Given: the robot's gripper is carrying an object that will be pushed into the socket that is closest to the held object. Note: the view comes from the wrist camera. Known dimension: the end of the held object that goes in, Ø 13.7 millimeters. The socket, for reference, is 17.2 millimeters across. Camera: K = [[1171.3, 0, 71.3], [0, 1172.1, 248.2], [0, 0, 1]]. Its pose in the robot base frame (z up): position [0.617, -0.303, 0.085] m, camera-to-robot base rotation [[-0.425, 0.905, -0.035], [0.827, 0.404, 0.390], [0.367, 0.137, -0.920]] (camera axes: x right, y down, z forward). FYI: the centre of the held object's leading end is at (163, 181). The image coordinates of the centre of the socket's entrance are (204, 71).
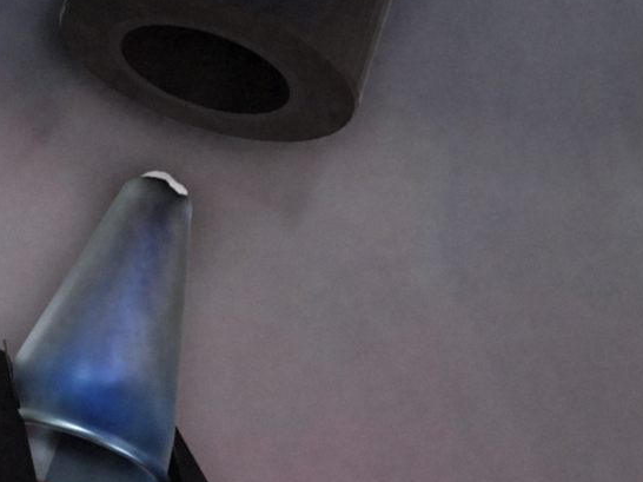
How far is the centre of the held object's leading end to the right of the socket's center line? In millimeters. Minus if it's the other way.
-0.2
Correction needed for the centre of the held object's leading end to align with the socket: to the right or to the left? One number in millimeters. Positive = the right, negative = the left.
0.2
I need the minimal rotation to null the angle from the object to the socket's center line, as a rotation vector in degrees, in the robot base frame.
[-1, 12, 5]
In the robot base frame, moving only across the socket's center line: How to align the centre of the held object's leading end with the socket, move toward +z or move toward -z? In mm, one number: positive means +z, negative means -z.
5.1
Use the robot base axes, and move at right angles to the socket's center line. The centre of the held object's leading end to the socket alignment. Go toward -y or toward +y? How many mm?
-y, 2.5 mm
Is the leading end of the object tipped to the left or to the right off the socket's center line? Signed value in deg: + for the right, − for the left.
-1
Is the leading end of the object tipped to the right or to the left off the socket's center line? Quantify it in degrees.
left, 1°
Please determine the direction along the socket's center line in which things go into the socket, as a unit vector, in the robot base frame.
[-0.98, 0.00, -0.22]
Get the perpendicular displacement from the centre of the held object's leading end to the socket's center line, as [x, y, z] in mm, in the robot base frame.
[-1.1, -2.5, 5.1]
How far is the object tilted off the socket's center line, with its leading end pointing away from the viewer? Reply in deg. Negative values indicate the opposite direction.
13
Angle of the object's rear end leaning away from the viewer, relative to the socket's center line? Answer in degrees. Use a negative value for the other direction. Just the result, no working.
-13
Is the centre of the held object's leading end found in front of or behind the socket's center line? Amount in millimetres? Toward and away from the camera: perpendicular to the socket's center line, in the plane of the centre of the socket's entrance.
behind, 5.8 mm
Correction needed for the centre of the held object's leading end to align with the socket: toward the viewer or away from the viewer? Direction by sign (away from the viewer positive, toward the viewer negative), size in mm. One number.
-5.8
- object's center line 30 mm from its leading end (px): (71, 456)
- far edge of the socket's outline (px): (192, 103)
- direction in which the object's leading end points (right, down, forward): [0.31, -0.84, 0.44]
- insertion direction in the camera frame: [0.34, -0.91, 0.23]
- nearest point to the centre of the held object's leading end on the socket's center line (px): (171, 163)
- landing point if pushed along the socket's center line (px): (194, 93)
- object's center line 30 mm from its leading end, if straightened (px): (63, 467)
